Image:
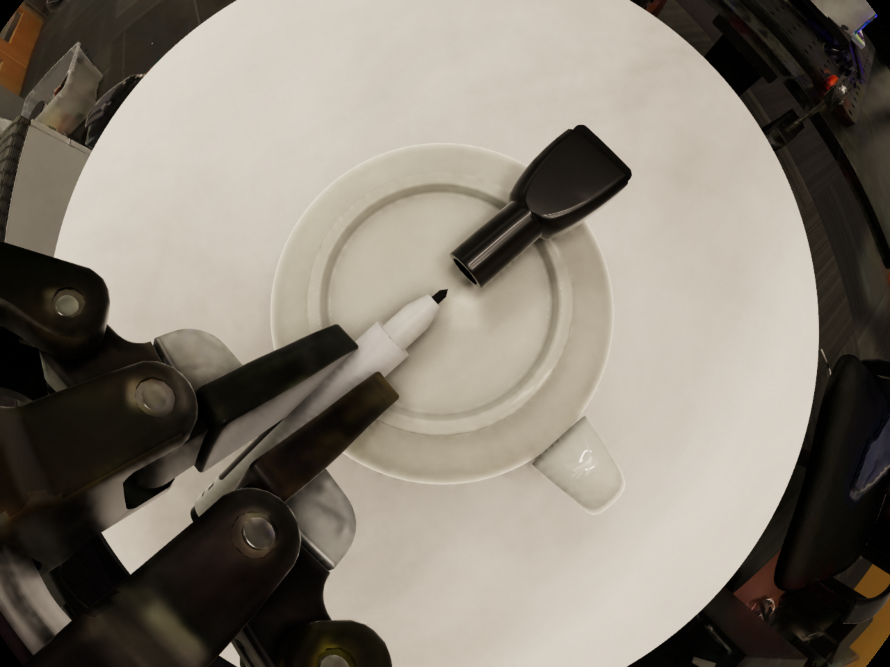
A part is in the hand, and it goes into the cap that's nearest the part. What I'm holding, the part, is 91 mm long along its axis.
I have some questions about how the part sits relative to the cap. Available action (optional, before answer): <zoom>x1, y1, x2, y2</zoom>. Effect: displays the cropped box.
<zoom>350, 220, 500, 370</zoom>
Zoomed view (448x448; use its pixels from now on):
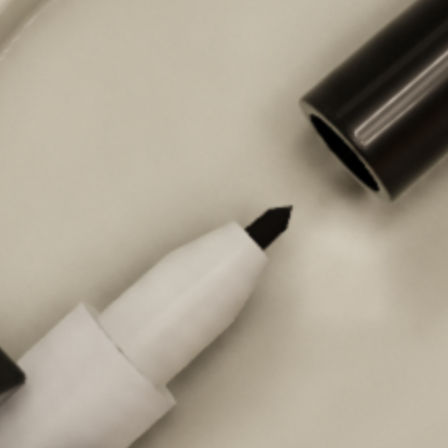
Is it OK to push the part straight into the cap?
Not yet. Shift the part 1.8 mm to the near side. Then push it straight in.
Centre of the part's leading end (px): (293, 205)
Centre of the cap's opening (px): (344, 152)
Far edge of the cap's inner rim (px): (338, 158)
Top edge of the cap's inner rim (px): (309, 114)
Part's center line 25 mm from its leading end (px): (39, 433)
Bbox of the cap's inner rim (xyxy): [309, 113, 379, 191]
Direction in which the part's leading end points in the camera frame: [0.74, -0.67, 0.02]
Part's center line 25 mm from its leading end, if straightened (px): (40, 432)
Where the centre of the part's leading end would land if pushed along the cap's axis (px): (345, 159)
